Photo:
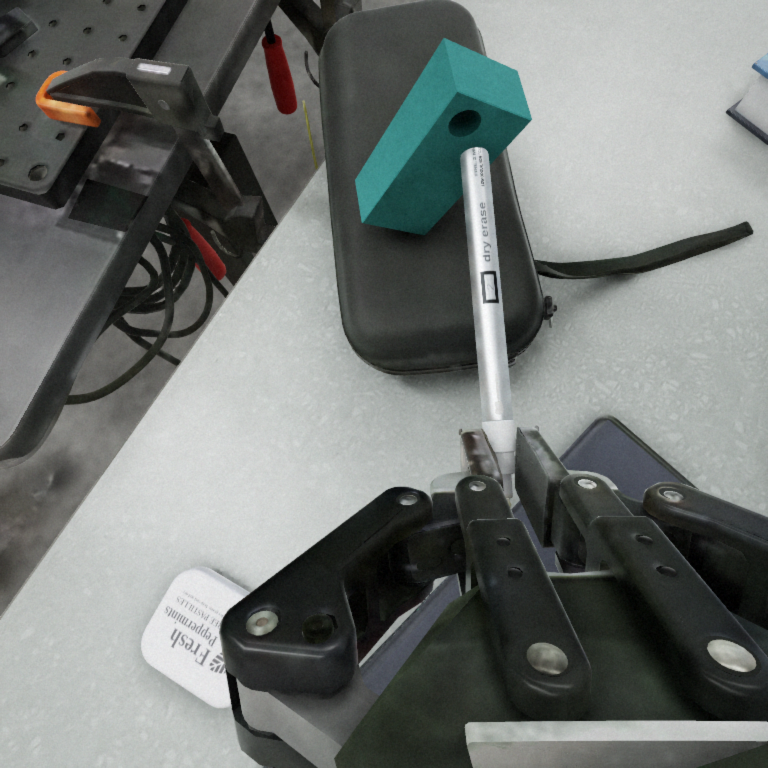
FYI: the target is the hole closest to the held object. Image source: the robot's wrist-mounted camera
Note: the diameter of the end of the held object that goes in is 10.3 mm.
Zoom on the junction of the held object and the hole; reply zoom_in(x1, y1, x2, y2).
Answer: zoom_in(380, 70, 550, 240)
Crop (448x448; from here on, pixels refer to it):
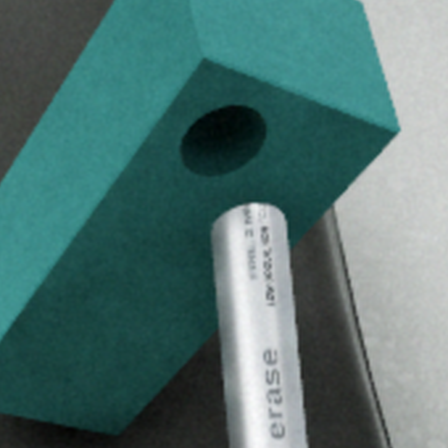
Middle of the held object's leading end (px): (247, 222)
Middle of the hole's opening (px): (223, 141)
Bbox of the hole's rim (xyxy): [180, 105, 266, 176]
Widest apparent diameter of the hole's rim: 92 px
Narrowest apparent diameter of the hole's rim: 64 px
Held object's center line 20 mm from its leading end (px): (259, 357)
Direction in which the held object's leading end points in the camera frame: [-0.06, -0.99, 0.12]
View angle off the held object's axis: 58.8 deg
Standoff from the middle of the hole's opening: 12 mm
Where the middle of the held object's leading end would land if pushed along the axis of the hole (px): (230, 154)
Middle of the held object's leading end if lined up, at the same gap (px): (240, 210)

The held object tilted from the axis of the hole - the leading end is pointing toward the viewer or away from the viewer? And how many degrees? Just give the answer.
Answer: 7.8 deg toward

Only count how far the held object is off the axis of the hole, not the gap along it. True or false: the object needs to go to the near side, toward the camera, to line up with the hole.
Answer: True

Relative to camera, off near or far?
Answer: Far

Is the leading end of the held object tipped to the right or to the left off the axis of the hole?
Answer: Right
